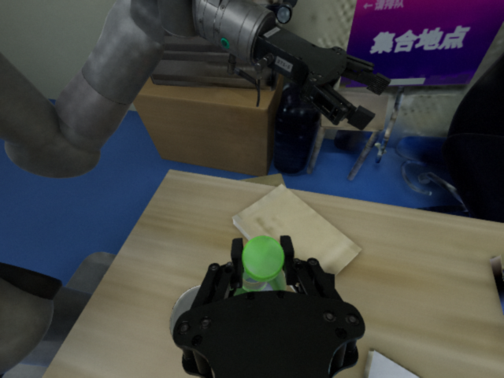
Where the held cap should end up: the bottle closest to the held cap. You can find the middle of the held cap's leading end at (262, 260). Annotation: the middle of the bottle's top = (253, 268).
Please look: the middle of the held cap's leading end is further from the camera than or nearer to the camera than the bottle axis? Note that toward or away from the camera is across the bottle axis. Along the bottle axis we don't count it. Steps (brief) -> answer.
Lower end at (262, 260), bottle at (253, 268)
Gap along the axis ≈ 11.2 mm
Pushed straight on, it lands at (262, 265)
Its miss has a component of 2.4 px further from the camera
Scale that way ≈ 1.27 px/mm
Offset = 2.4 / 1.27 = 1.9 mm
Answer: further
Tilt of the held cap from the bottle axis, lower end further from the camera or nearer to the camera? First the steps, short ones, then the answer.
Lower end at (262, 260)
10 mm back along its center line: (262, 257)
If it were straight, that would be at (262, 255)
The difference has a component of 2.0 px nearer to the camera
At about 1.37 px/mm, that's 2.0 / 1.37 = 1.5 mm
Its upper end leans asin(1.5 / 10) = 9° that way, so its lower end points further from the camera
Answer: further
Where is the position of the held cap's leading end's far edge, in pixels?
(261, 240)
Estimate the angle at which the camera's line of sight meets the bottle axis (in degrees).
17°
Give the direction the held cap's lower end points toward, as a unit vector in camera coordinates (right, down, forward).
[0.05, 0.47, 0.88]
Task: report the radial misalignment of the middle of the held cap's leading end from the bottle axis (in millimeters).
8.0 mm
